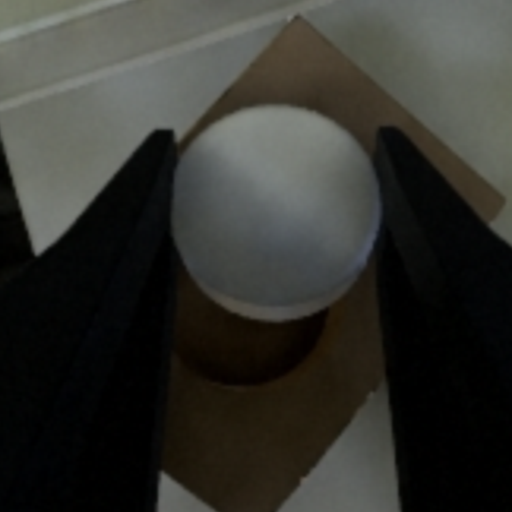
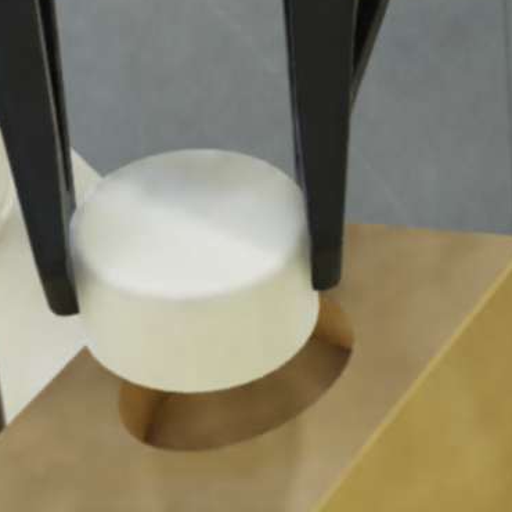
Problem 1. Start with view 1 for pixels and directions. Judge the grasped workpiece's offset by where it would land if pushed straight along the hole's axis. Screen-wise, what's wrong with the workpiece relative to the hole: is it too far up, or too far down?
It's too far up on the screen.
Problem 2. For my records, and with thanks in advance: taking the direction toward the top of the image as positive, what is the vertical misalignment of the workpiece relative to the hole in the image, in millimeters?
+11.5 mm
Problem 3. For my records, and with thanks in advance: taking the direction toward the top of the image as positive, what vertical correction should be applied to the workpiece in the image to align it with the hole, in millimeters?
-11.5 mm
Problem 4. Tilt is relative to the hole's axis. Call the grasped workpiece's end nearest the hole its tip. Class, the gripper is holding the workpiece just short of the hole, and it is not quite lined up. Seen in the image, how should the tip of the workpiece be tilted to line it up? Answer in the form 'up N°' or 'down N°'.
up 9°
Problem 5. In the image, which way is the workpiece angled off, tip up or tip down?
Tip down
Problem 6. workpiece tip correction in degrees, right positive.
-15
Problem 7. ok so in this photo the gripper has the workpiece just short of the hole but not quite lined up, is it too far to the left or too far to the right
too far to the left
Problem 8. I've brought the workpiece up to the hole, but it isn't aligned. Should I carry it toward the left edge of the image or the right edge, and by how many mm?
The right edge, 0.9 mm
